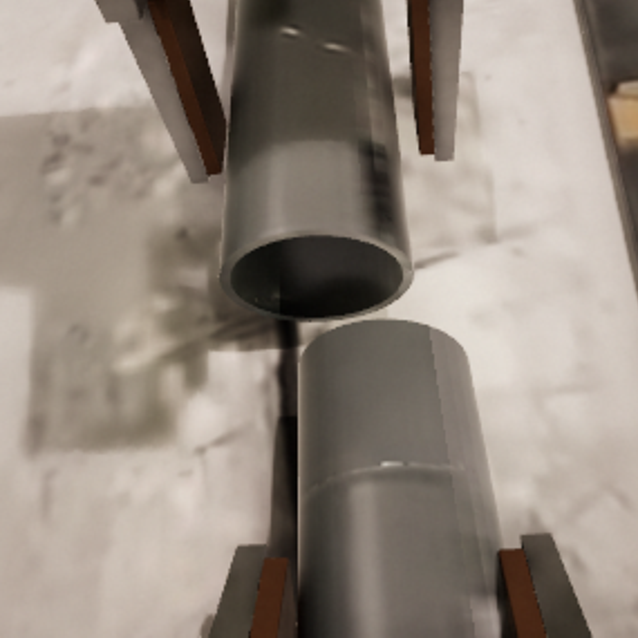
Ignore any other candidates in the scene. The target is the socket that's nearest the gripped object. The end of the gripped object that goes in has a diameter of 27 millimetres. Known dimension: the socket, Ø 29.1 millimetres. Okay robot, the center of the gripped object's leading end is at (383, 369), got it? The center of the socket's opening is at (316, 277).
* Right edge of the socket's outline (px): (403, 273)
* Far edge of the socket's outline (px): (320, 315)
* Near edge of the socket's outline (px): (311, 233)
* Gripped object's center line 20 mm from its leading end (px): (391, 499)
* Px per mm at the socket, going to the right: 5.9

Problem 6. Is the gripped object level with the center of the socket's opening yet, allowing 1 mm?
No
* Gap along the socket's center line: 15 mm
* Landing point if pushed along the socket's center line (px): (376, 279)

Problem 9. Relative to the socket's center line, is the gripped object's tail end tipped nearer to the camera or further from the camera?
Nearer

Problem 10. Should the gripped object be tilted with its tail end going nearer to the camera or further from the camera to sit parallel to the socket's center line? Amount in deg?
11 deg further

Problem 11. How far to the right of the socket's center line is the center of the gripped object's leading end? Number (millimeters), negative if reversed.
10

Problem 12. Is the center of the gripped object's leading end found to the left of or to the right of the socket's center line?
Right

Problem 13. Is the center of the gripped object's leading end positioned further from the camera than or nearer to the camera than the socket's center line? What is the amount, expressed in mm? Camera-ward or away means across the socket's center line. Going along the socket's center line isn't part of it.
2 mm further

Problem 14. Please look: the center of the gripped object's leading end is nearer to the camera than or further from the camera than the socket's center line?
Further

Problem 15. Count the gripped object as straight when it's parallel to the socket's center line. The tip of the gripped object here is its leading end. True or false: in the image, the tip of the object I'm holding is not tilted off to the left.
True

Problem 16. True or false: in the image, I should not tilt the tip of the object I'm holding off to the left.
False
